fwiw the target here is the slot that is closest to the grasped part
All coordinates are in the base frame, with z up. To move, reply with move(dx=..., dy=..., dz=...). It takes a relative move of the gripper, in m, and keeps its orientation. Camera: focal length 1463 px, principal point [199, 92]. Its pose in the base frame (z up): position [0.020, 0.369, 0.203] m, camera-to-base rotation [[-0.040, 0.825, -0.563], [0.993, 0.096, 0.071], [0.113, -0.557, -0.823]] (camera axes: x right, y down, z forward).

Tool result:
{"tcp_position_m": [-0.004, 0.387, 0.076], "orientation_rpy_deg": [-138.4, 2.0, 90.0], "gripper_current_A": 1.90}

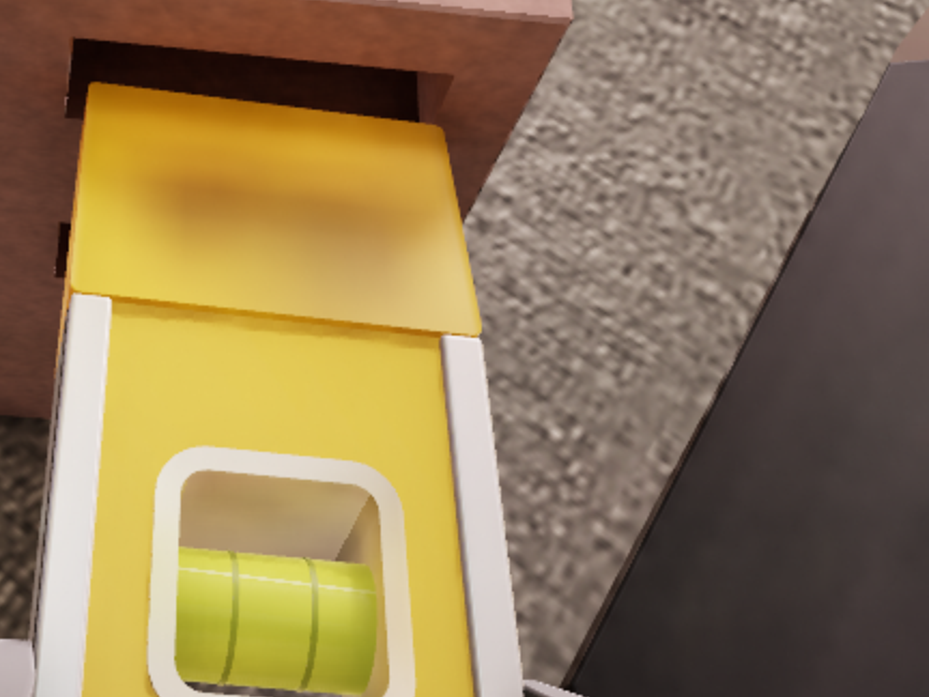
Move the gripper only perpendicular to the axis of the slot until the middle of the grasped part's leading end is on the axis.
move(dx=0.000, dy=-0.001, dz=0.001)

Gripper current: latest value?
1.90 A
